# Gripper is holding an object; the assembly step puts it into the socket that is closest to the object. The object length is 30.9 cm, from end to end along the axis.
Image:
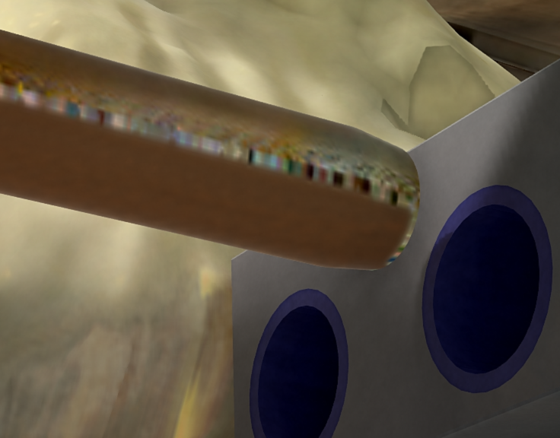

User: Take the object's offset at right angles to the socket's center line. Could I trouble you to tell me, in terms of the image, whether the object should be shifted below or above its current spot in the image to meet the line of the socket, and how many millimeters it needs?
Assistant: Below, 11.2 mm
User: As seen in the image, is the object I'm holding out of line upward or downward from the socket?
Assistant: upward
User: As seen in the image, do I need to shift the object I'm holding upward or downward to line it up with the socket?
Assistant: downward
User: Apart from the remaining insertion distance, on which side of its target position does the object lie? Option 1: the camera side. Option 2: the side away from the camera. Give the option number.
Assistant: 2
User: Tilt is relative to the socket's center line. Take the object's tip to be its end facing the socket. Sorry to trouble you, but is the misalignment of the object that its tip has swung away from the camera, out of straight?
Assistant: Yes
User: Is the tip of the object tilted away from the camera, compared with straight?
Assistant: Yes
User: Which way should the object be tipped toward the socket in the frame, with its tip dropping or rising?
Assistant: rising
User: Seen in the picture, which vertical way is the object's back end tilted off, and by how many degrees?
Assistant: Up, 2°
